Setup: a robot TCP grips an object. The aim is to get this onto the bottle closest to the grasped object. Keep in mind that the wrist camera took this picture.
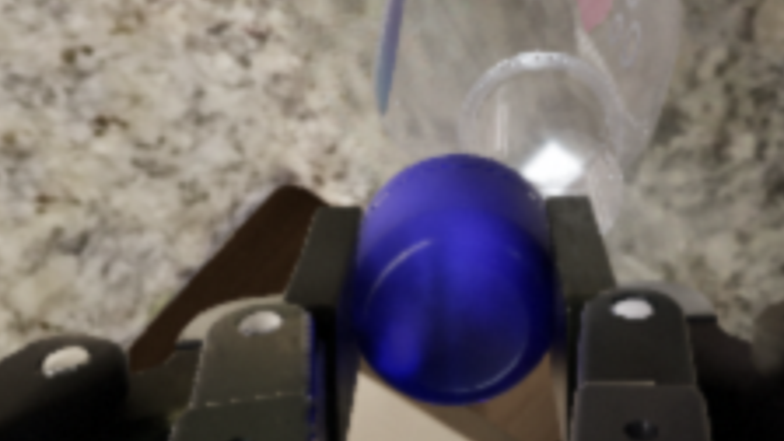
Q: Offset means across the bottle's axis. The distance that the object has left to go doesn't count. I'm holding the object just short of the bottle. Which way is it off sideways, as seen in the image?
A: Left.
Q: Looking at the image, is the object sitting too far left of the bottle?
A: Yes
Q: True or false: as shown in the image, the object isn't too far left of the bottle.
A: False
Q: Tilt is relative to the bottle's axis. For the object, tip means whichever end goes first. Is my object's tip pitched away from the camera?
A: Yes.
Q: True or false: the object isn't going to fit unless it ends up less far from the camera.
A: False
